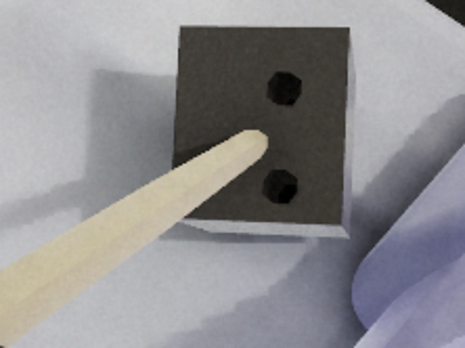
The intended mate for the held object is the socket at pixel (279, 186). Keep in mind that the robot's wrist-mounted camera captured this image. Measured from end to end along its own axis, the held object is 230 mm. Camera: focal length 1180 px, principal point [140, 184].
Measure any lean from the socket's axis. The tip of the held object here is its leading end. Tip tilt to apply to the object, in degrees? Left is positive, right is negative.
+2°
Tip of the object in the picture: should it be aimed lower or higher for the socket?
lower
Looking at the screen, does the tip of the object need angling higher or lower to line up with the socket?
Lower
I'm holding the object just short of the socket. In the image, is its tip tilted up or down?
Up
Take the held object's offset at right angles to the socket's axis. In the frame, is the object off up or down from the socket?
up
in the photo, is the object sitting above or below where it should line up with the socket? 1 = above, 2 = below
1
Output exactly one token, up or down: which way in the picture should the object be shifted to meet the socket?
down
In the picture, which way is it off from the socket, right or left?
left
